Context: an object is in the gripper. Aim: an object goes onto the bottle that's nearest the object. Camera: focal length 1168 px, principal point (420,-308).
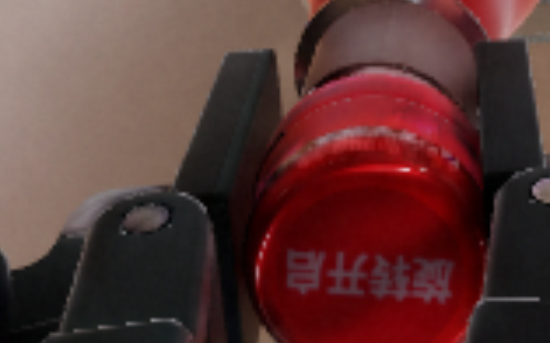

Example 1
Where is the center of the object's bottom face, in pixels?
(376,180)
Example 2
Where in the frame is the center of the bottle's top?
(381,147)
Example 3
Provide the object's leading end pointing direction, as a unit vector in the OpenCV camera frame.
[0.00, -0.11, 0.99]
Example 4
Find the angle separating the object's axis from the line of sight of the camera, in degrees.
29.2 degrees
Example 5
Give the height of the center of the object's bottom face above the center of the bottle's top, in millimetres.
4.4 mm
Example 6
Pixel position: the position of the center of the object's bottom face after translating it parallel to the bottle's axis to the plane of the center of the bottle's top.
(380,159)
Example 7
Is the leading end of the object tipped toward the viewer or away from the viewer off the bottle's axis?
Away
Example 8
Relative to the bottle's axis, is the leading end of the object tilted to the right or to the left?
Left
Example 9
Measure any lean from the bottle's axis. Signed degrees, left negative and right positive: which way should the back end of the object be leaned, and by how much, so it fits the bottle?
-3.9°
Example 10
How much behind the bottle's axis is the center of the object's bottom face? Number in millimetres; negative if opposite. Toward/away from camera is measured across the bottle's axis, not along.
+1.7
